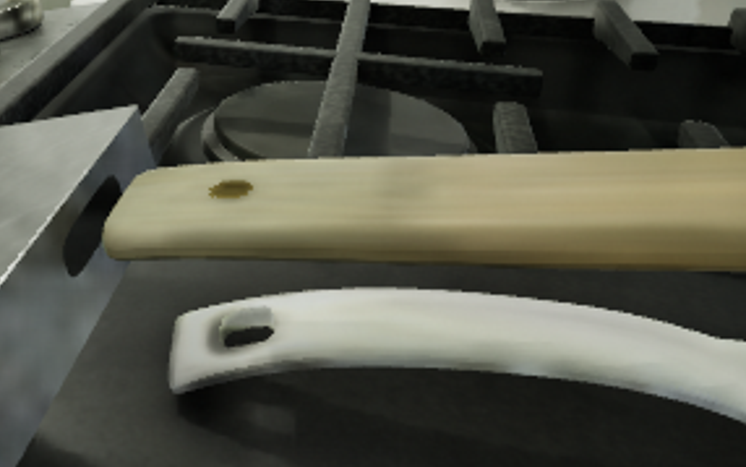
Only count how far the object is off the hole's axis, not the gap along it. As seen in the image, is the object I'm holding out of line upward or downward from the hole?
upward

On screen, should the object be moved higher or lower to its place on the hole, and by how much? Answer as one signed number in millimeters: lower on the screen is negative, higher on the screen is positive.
-1.3 mm

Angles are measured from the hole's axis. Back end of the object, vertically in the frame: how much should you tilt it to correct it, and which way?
4°, up

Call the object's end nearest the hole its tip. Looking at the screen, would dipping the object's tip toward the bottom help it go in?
Yes

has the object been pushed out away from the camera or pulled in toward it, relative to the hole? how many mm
pulled in toward the camera, 3.2 mm
